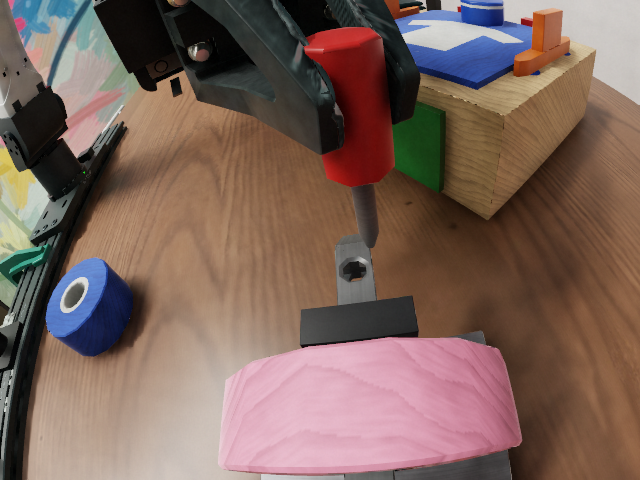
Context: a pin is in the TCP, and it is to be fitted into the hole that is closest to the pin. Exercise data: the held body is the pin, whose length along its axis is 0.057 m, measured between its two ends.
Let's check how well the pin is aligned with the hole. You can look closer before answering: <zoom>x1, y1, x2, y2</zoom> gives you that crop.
<zoom>260, 150, 430, 320</zoom>
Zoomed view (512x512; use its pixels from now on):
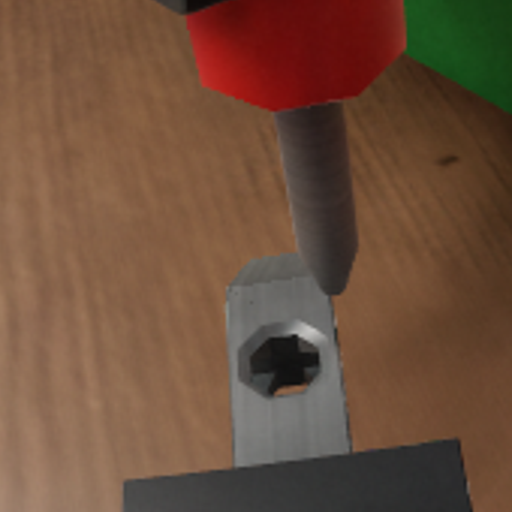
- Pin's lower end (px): (333, 287)
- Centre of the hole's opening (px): (283, 358)
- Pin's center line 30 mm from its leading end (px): (294, 19)
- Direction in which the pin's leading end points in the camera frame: [0.20, 0.66, 0.73]
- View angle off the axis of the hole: 36.4°
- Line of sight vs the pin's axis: 40.6°
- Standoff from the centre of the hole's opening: 6 mm
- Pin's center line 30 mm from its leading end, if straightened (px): (288, 23)
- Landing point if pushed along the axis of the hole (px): (339, 329)
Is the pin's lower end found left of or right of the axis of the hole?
Right
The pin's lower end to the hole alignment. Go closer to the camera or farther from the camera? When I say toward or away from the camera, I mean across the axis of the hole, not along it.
Closer
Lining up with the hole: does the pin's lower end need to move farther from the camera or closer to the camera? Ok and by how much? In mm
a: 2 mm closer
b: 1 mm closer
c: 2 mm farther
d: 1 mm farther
a
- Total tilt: 1.2°
